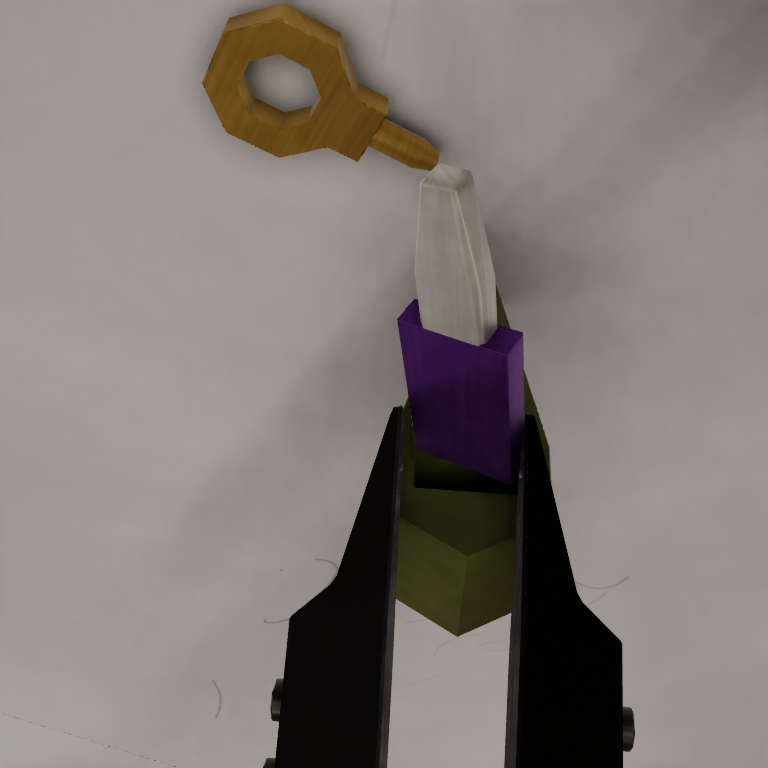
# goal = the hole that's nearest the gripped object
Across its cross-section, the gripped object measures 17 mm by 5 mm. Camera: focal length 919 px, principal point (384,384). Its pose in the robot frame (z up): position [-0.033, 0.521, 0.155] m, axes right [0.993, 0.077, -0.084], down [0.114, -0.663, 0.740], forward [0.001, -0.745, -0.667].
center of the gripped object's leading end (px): (469,455)
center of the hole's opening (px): (469,476)
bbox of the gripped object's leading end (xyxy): [414, 426, 525, 486]
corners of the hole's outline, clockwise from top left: (415,457), (525,465), (526,495), (413,487)
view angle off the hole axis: 37 degrees
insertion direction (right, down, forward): [0.00, 0.67, 0.74]
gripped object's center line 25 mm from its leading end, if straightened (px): (482,343)
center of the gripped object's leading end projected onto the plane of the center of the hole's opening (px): (467,477)
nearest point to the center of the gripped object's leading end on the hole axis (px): (472,455)

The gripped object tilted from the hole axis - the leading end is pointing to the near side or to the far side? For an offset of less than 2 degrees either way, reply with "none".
none

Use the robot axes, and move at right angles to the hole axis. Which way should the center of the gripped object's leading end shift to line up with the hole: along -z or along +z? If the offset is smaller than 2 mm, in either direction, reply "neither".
neither

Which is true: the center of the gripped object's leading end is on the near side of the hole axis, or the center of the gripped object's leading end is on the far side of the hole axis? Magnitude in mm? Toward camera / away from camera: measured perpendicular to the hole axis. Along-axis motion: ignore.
0.2 mm to the near side

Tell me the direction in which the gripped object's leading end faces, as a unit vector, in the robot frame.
[0.20, -0.98, 0.02]

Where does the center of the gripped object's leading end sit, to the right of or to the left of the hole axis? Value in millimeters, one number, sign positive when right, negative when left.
-0.4

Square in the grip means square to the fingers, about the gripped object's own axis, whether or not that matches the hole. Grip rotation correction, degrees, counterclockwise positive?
+26°

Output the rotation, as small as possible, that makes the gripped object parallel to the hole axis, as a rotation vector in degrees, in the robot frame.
[1, 0, -7]

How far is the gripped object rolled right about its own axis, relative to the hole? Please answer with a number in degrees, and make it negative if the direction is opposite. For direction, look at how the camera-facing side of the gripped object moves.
-27
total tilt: 7 degrees
